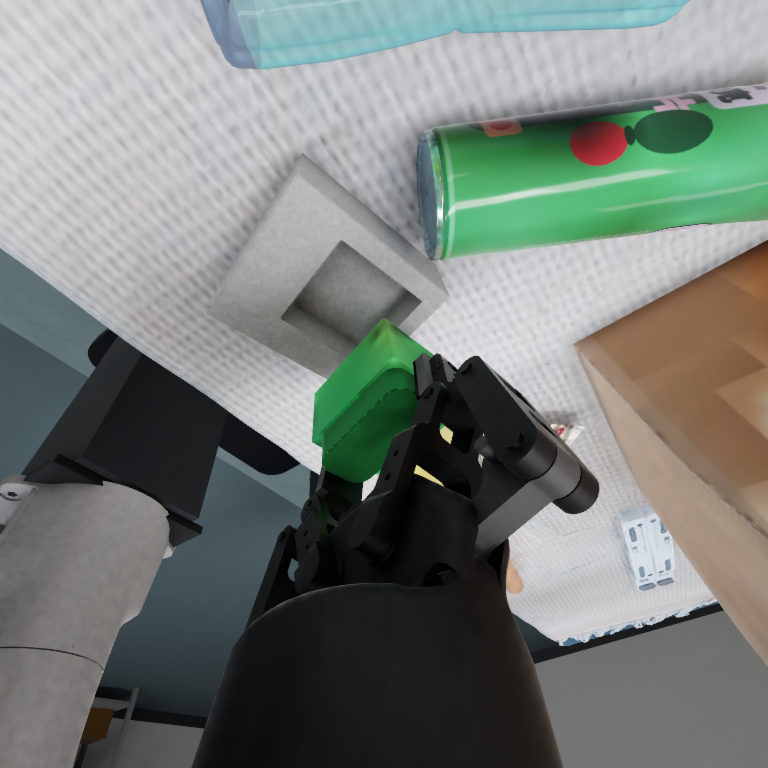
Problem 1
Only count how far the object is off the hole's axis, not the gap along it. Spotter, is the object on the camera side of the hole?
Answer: No
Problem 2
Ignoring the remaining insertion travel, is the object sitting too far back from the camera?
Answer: Yes.
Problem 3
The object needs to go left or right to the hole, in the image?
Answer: Left
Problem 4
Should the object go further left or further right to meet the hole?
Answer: left
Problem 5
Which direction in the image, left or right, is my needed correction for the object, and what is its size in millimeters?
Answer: Left, 17 mm
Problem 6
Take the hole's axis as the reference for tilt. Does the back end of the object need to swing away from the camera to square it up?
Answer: Yes
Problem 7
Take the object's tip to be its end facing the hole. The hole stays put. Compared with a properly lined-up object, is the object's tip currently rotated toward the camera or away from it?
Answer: The tip is rotated 6° away from the camera.
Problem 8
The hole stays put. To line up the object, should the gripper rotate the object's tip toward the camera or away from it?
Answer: Rotate the tip 6° toward the camera.
